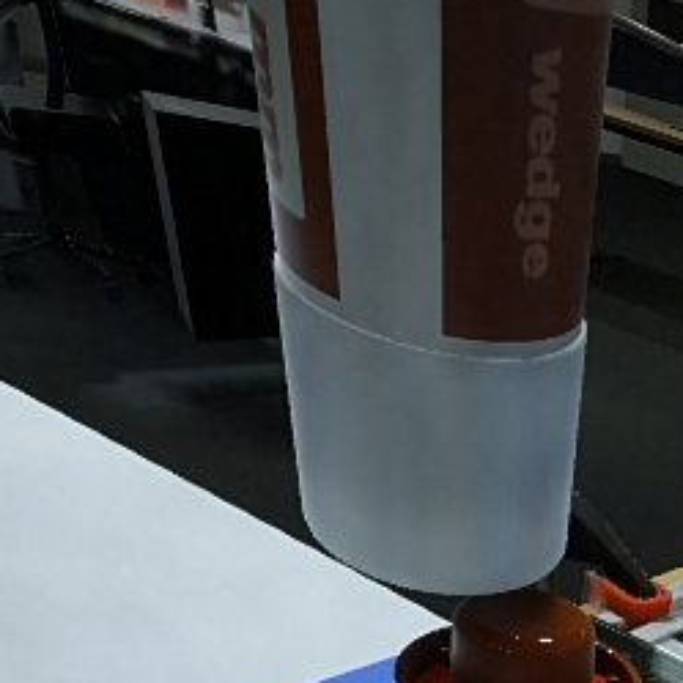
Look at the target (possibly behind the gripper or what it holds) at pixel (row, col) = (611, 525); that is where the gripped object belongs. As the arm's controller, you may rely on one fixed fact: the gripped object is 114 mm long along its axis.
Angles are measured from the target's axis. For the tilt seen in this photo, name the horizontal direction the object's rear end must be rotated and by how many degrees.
Left, 2°
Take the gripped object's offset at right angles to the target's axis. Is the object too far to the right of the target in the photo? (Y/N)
N
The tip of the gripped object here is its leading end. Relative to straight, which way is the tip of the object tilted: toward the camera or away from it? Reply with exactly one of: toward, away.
away
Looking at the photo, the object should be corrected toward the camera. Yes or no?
Yes
